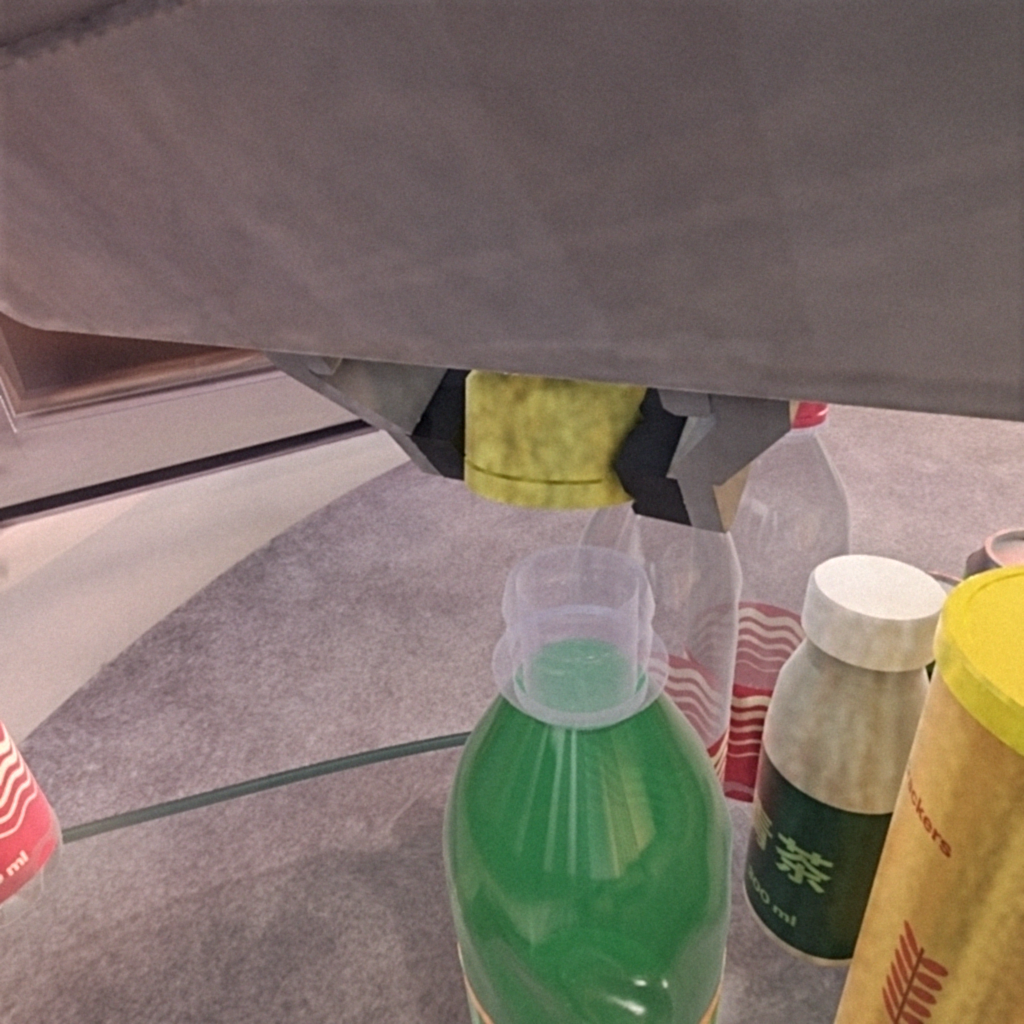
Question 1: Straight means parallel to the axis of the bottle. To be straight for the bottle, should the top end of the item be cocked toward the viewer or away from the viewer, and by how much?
Toward the viewer, 9°

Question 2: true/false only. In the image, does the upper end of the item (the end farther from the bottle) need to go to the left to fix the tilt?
true

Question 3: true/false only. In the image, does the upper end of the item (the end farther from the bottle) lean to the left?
false

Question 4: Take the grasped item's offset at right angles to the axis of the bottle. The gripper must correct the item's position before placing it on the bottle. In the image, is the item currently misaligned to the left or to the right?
To the left

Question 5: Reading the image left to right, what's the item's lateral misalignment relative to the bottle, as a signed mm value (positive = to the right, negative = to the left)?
-3.0 mm

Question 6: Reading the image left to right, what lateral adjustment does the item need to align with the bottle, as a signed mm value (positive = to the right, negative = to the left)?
+3.0 mm

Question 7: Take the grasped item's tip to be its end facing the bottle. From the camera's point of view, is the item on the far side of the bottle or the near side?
The far side
